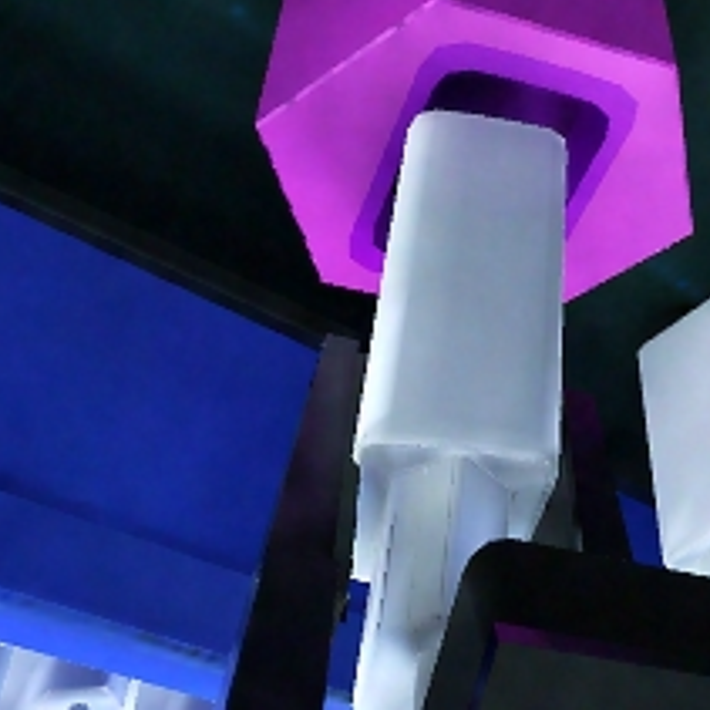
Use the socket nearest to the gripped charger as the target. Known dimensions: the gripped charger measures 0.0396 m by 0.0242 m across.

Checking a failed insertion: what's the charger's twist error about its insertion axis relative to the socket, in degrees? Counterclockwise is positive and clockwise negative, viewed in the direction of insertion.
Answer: 9.8°
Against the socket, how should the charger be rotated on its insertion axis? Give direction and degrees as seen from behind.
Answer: Clockwise 9.8°
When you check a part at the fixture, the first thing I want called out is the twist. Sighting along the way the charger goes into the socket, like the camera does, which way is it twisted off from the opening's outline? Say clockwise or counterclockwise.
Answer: counterclockwise
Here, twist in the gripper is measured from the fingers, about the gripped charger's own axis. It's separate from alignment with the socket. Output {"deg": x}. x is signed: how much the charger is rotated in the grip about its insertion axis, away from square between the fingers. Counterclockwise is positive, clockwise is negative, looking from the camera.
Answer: {"deg": 8.3}
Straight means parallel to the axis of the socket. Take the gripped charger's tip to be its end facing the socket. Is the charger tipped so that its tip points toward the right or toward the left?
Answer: Its tip points toward the right.
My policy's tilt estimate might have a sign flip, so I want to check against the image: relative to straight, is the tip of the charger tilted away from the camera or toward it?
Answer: The tip is tilted toward the camera.
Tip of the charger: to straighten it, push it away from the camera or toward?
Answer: Away
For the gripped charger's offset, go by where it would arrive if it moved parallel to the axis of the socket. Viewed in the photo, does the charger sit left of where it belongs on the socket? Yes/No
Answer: Yes
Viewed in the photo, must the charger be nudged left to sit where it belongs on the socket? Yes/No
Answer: No
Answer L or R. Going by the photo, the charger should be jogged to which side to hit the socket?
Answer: R
